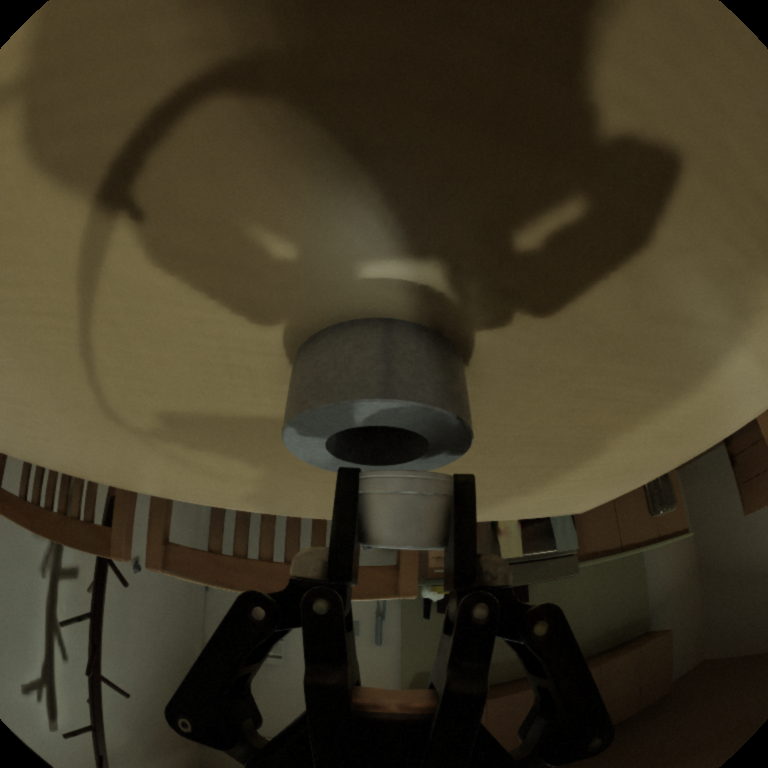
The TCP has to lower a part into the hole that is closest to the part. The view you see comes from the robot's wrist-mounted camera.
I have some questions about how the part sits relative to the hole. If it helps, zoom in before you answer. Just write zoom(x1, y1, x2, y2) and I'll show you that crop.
zoom(260, 310, 540, 590)
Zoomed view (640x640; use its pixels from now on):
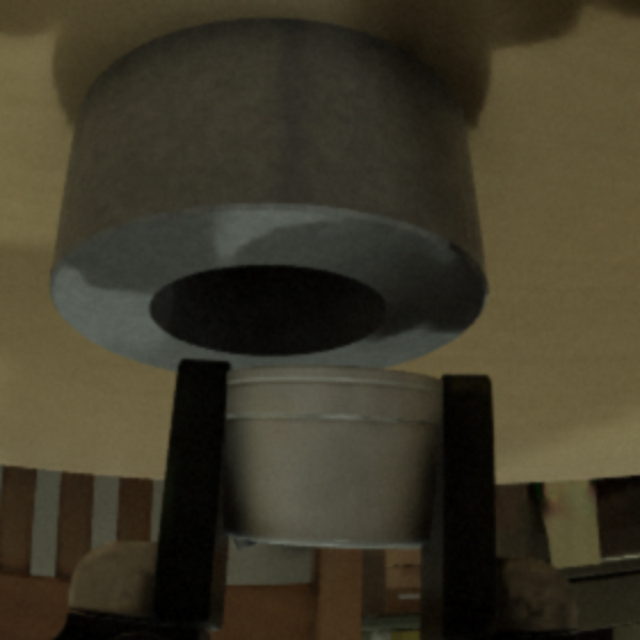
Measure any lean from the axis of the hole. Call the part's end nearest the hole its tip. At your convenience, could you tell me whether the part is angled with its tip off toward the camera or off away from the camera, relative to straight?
Toward
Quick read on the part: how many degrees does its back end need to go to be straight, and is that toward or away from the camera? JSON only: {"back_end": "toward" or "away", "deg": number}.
{"back_end": "toward", "deg": 9.8}
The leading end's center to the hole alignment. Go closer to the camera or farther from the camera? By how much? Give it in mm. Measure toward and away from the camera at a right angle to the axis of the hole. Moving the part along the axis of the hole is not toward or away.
0 mm
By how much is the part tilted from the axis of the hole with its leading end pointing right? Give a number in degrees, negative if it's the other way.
3.5
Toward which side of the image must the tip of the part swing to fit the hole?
Left
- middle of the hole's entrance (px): (268, 316)
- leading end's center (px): (334, 382)
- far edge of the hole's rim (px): (272, 356)
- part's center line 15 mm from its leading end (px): (329, 484)
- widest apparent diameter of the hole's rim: 238 px
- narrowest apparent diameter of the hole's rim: 91 px
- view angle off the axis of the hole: 67.8°
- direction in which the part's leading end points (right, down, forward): [0.06, -0.92, 0.39]
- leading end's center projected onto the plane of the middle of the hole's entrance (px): (332, 317)
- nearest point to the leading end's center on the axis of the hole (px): (268, 382)
